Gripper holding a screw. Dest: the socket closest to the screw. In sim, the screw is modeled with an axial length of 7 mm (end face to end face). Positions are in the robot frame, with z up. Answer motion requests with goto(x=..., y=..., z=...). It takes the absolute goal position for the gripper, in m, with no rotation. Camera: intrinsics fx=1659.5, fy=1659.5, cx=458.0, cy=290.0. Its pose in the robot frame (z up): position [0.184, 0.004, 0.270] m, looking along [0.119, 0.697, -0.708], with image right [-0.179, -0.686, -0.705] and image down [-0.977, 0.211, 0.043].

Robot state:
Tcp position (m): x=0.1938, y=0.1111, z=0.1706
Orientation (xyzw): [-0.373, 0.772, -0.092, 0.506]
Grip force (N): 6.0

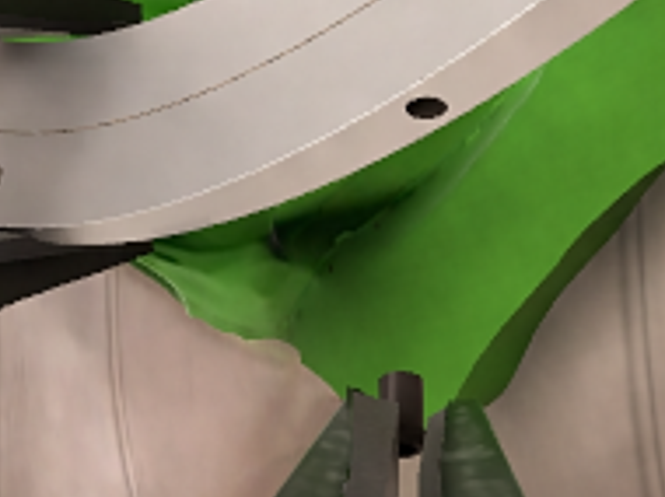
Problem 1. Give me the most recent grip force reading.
6.0 N

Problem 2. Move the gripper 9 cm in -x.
goto(x=0.1038, y=0.1111, z=0.1706)

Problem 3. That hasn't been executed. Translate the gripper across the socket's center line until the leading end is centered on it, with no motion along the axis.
goto(x=0.1919, y=0.1122, z=0.1655)
